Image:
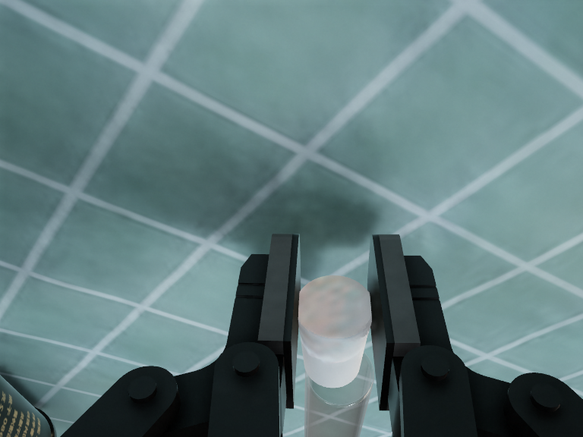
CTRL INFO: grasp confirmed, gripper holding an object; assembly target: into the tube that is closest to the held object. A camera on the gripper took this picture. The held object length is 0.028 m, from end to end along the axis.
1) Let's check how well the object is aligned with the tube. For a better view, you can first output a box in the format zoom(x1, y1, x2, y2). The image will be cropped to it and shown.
zoom(230, 277, 390, 437)
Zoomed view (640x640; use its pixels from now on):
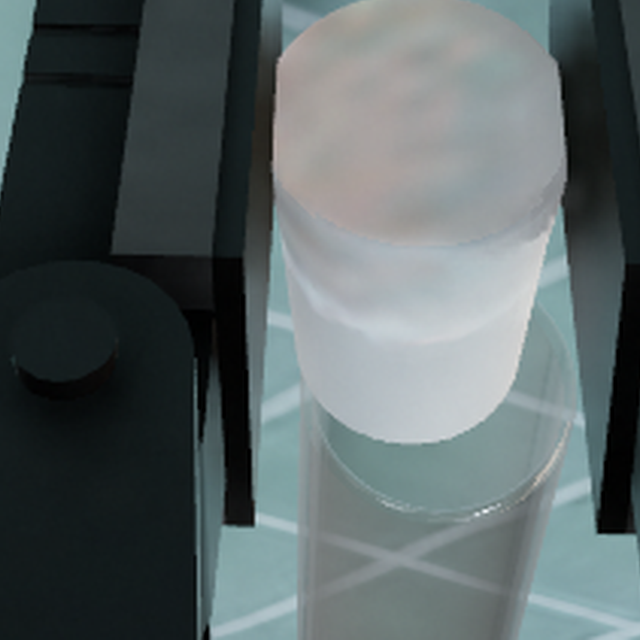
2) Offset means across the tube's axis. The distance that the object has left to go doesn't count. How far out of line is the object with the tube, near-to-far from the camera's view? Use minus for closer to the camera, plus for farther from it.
+1.5 mm
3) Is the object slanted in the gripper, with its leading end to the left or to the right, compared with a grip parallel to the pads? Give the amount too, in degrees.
0.5 degrees left
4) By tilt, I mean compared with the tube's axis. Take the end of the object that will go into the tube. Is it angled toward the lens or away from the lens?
Toward the lens
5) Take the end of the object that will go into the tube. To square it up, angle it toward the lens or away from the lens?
Away from the lens
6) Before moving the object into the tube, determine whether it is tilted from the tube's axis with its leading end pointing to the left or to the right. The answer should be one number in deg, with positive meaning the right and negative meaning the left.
1.7
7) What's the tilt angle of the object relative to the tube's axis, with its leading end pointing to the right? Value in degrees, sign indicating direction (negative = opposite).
1.7
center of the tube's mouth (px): [438, 383]
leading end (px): [407, 346]
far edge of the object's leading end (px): [419, 251]
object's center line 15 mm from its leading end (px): [412, 228]
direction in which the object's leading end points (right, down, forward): [0.02, 0.70, 0.71]
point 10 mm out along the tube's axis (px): [445, 326]
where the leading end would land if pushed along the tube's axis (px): [405, 358]
